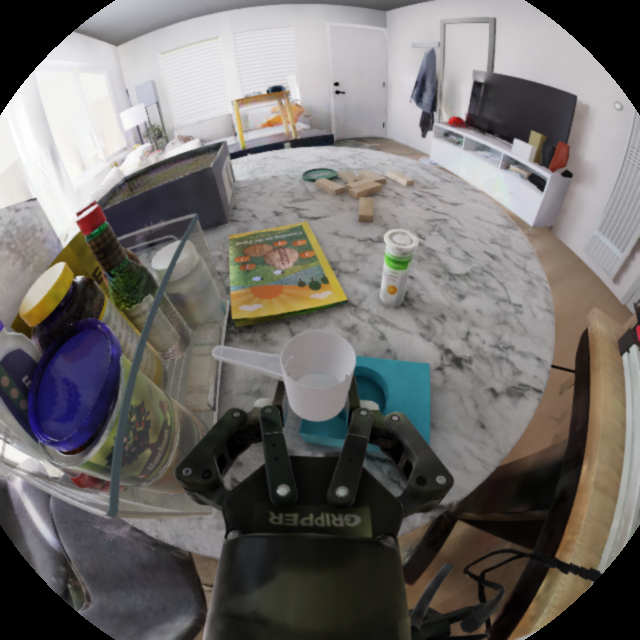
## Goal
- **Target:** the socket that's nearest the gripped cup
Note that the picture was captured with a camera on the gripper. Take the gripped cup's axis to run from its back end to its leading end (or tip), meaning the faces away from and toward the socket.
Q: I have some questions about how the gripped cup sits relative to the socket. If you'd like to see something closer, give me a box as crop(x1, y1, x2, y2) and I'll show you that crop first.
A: crop(200, 290, 420, 510)
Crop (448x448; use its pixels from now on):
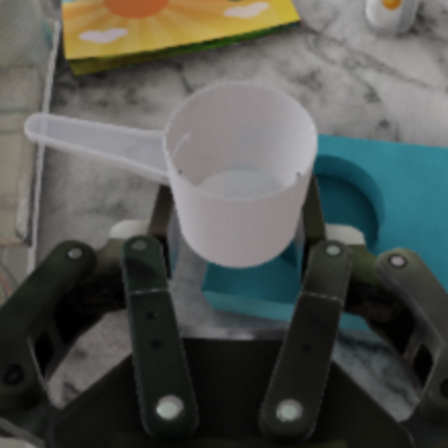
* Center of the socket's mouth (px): (322, 210)
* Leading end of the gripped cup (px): (238, 215)
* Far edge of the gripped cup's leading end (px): (240, 167)
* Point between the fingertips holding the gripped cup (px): (239, 188)
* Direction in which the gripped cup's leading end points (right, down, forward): [-0.02, 0.73, 0.69]
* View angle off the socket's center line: 23 degrees
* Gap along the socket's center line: 6.5 mm
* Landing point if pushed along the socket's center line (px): (239, 221)
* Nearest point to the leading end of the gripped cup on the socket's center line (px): (323, 204)

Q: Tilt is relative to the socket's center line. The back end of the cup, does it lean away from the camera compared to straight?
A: Yes

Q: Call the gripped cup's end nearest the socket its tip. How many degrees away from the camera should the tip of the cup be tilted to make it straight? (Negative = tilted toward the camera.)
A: 8°

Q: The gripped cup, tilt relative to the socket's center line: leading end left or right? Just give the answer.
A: Left

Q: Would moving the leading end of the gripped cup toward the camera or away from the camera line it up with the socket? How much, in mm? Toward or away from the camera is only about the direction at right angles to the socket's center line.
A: Away, 4.3 mm
